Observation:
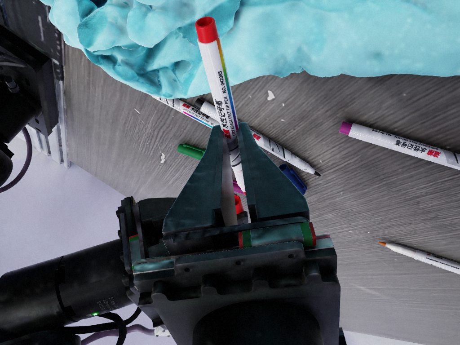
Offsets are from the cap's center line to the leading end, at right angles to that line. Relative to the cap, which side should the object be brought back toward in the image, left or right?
Left
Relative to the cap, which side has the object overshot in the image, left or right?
Right
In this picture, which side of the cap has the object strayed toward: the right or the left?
It has strayed toward the right.
